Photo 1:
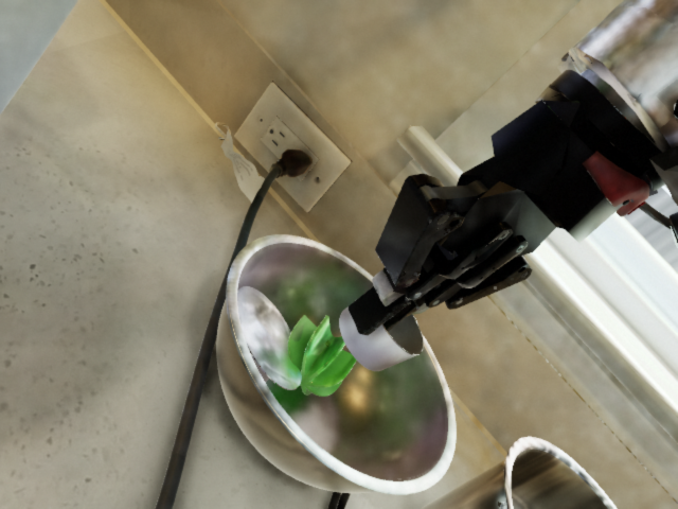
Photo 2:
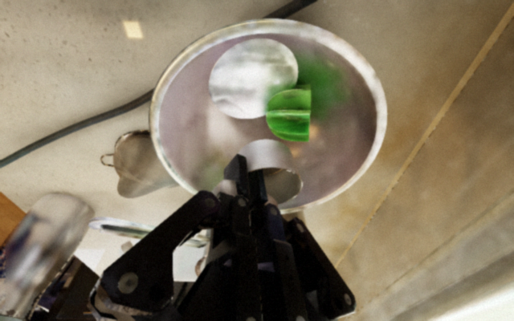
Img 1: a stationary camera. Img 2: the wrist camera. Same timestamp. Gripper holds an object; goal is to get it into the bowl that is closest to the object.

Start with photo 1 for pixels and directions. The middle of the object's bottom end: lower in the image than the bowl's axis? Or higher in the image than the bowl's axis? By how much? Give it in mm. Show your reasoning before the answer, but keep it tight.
Leading end at [361, 340], bowl at [353, 345]
Gap along the axis ≈ 8.3 mm
Pushed straight in, it lands at [353, 347]
Its miss has a component of 1.3 px toward the bottom of the picture
Scale that way ≈ 1.49 px/mm
Offset = 1.3 / 1.49 = 0.9 mm
So: Lower, 0.9 mm

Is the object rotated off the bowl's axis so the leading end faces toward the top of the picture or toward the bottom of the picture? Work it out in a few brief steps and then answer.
Leading end at [361, 340]
10 mm back along its center line: [372, 333]
If it were straight, that would be at [371, 332]
The difference has a component of 1.8 px toward the bottom of the picture
At about 1.53 px/mm, that's 1.8 / 1.53 = 1.2 mm
Its tail end leans asin(1.2 / 10) = 7° that way, so its leading end points toward the top of the picture
So: Up

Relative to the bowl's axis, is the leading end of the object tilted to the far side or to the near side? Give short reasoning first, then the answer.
Leading end at [361, 340]
10 mm back along its center line: [372, 333]
If it were straight, that would be at [371, 332]
The difference has a component of 0.5 px to the far side
At about 0.75 px/mm, that's 0.5 / 0.75 = 0.7 mm
Its tail end leans asin(0.7 / 10) = 4° that way, so its leading end points to the near side
So: Near side
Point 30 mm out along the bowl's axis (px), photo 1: [383, 320]
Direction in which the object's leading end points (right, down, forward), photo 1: [-0.74, 0.54, 0.41]
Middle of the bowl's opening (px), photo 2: [266, 151]
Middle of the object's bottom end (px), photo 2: [264, 158]
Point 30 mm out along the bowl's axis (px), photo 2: [268, 176]
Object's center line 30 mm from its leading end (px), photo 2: [267, 187]
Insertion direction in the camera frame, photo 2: [0.00, -0.67, 0.74]
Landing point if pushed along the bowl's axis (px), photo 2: [264, 151]

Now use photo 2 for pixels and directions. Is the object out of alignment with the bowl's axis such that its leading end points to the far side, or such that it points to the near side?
Near side

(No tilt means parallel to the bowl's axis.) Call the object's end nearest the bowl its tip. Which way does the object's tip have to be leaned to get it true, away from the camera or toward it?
Away
